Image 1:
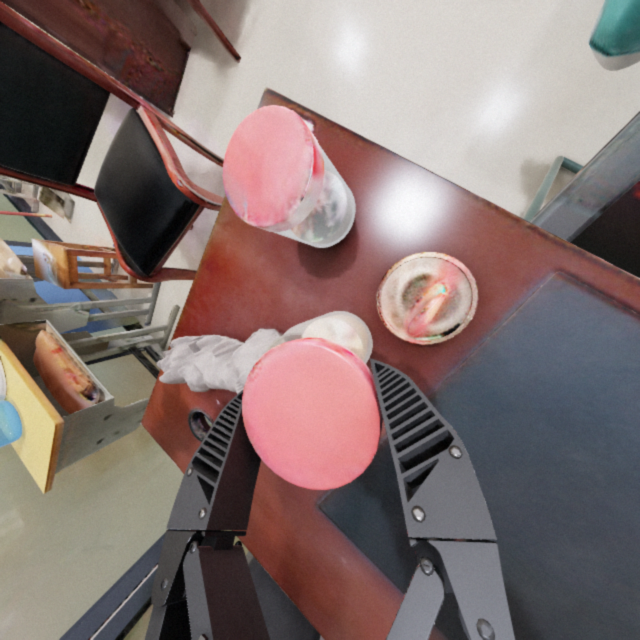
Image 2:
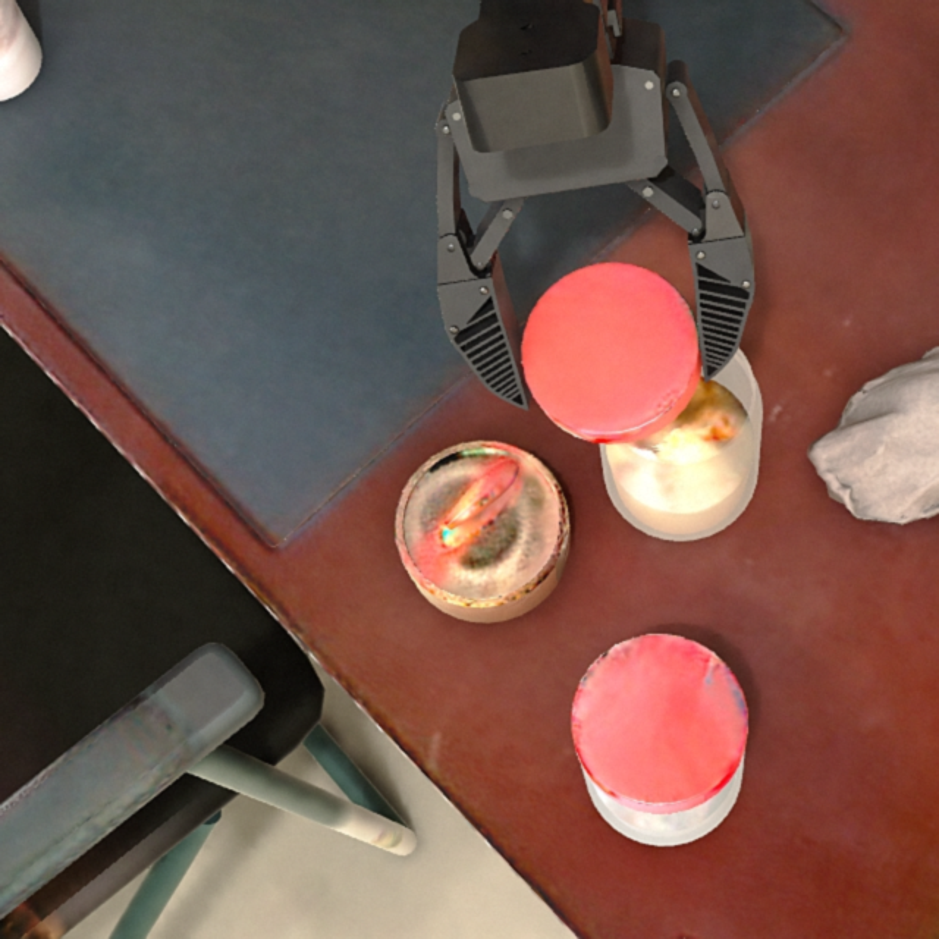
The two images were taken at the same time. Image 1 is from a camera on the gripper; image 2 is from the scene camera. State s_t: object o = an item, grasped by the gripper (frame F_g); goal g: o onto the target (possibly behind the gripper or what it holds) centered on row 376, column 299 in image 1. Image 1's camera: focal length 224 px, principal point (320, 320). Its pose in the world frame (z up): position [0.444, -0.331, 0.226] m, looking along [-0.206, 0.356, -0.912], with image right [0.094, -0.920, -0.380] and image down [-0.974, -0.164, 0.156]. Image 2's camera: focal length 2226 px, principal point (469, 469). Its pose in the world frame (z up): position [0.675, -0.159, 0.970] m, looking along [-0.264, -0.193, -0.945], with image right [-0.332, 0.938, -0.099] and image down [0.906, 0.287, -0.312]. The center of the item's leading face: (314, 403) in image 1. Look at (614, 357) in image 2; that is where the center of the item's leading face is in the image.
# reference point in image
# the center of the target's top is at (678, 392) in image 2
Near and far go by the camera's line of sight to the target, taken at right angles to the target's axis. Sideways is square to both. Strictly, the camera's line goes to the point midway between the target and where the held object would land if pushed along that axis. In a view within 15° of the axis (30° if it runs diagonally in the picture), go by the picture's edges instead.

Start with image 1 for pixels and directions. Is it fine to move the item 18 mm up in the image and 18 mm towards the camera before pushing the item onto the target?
No. That move goes the wrong way. Tilt the item's tail end 3° down in the image and 8° away from the camera, pivoting on its leading end. Shift the item 18 mm up in the image and 18 mm away from the camera. Then slide it straight on.
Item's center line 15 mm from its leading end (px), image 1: (303, 414)
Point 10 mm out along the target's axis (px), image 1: (292, 382)
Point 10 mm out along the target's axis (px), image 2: (678, 383)
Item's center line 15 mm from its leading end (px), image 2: (609, 348)
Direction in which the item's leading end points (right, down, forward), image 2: [0.19, 0.19, 0.96]
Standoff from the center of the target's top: 32 mm
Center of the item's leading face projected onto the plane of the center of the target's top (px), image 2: (617, 384)
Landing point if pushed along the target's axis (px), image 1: (333, 380)
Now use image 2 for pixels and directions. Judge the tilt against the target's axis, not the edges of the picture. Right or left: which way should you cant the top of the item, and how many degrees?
Right, 6 degrees
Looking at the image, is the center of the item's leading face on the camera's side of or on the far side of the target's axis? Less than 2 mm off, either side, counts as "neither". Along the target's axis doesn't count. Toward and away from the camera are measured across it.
Far side
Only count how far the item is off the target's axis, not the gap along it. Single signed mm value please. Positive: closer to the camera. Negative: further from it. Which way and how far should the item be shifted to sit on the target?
5
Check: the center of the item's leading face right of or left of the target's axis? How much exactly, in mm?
Left, 25 mm
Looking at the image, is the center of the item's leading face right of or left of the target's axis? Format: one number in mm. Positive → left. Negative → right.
25
